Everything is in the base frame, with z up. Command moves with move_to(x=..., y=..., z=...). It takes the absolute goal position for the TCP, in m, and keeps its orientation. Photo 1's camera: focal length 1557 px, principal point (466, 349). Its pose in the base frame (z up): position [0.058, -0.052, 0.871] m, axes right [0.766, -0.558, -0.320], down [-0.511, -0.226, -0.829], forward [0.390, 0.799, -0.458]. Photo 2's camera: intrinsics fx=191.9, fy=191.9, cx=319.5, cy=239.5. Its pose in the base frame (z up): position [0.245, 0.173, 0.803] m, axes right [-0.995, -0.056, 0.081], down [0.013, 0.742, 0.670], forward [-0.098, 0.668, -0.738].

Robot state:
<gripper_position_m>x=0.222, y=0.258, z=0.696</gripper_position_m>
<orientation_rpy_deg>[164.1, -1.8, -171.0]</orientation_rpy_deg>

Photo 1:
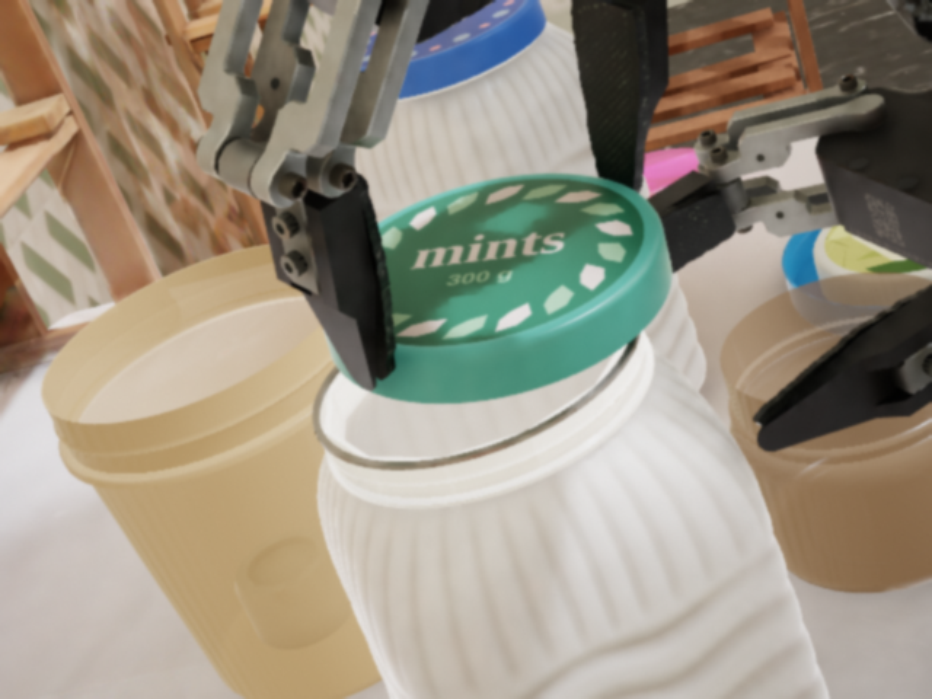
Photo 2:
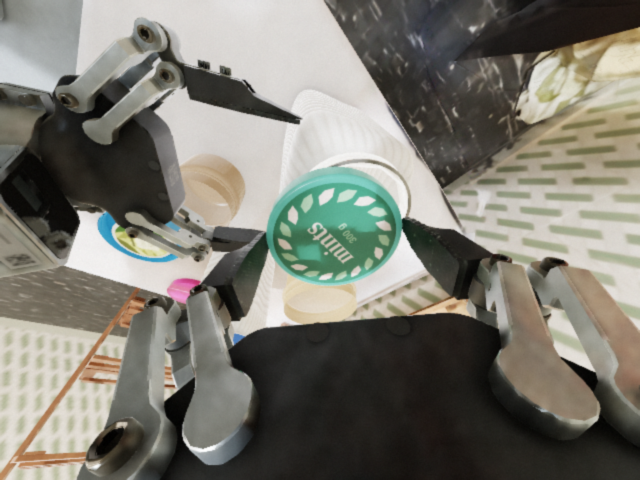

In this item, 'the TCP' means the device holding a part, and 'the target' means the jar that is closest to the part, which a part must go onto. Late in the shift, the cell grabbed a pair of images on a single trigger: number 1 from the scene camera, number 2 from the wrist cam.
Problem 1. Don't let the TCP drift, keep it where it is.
move_to(x=0.222, y=0.258, z=0.696)
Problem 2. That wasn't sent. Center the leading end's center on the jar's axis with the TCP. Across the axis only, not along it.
move_to(x=0.207, y=0.254, z=0.696)
